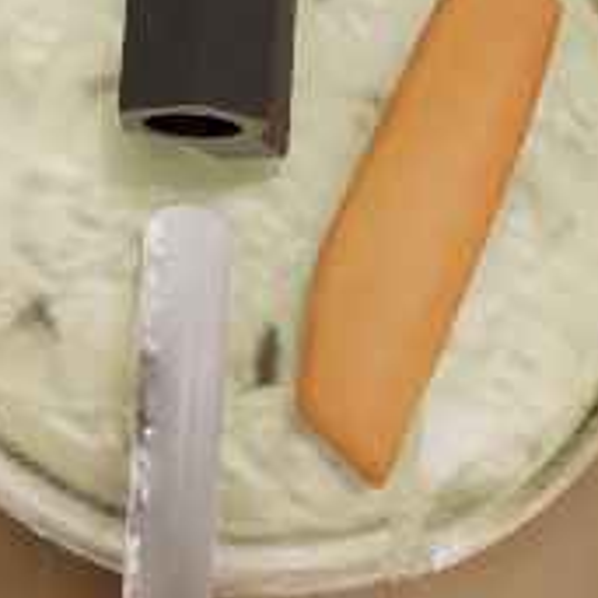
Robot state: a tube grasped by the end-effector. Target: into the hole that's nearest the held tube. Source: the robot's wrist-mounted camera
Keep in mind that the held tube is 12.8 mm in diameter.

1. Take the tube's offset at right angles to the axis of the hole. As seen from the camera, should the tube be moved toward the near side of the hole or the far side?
near

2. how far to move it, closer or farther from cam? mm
closer, 5.8 mm

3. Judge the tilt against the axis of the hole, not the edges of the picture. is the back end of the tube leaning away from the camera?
no
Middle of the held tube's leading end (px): (189, 216)
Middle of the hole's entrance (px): (192, 126)
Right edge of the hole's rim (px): (242, 130)
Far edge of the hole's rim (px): (191, 137)
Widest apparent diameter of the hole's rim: 101 px
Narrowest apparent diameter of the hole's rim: 24 px
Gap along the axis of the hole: 12.7 mm
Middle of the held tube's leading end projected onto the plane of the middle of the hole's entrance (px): (195, 135)
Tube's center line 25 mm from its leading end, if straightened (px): (178, 381)
